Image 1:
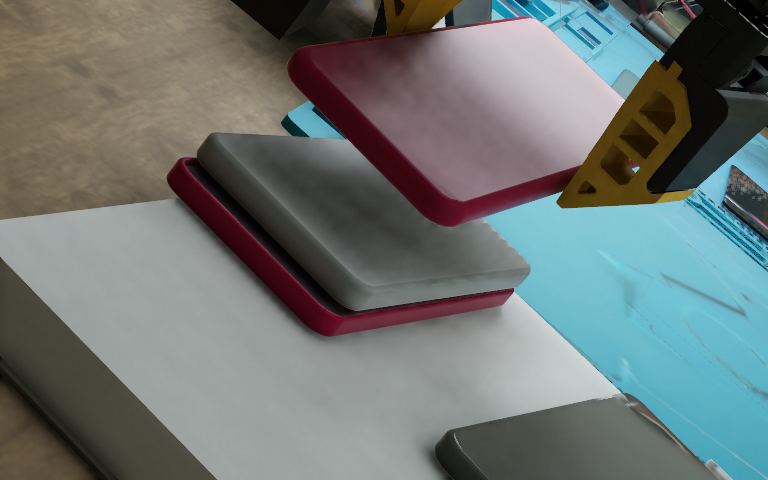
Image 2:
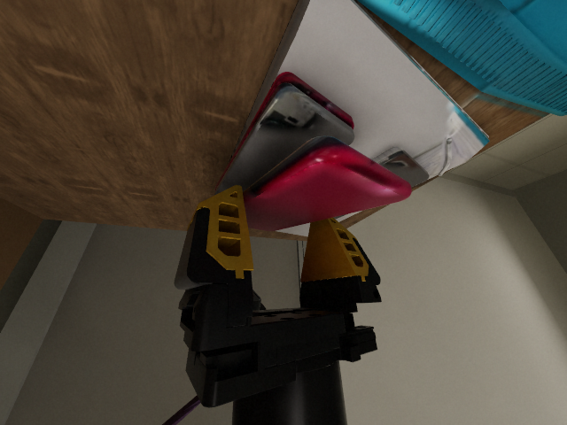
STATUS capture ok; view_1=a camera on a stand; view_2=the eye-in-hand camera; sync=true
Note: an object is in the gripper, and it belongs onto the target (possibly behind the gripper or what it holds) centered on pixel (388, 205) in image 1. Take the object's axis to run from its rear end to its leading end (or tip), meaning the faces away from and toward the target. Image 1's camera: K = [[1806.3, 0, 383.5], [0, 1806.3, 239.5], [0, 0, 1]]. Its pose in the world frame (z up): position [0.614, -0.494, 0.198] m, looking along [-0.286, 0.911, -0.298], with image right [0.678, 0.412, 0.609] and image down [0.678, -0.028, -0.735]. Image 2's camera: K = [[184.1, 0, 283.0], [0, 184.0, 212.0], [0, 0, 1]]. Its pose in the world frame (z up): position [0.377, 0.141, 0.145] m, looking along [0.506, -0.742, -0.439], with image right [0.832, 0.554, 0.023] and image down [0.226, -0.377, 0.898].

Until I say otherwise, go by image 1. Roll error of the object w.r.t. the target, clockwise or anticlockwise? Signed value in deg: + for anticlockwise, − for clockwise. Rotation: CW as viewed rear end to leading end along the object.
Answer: 0

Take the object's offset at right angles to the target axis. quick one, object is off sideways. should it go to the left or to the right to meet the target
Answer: to the left

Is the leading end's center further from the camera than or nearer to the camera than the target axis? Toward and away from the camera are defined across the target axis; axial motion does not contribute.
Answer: Further

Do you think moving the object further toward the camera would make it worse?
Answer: No

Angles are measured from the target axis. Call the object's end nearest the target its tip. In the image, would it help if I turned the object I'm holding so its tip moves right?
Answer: No

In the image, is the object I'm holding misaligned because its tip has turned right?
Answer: Yes

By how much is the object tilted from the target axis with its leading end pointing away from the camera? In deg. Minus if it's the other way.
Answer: 11

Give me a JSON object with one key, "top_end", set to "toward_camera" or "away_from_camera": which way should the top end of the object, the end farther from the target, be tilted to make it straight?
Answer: {"top_end": "away_from_camera"}
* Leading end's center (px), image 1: (484, 120)
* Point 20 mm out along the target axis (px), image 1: (427, 158)
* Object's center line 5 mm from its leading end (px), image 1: (493, 108)
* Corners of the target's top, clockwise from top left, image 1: (205, 128), (404, 139), (538, 269), (367, 292)
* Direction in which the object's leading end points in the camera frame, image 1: [-0.53, 0.70, 0.47]
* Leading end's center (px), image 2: (283, 203)
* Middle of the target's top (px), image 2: (271, 174)
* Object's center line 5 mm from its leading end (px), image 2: (282, 209)
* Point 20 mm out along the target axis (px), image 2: (271, 192)
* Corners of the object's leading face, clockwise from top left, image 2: (214, 213), (322, 126), (414, 183), (272, 225)
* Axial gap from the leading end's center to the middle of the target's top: 38 mm
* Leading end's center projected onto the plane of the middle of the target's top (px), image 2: (282, 165)
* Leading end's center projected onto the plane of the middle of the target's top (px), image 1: (411, 208)
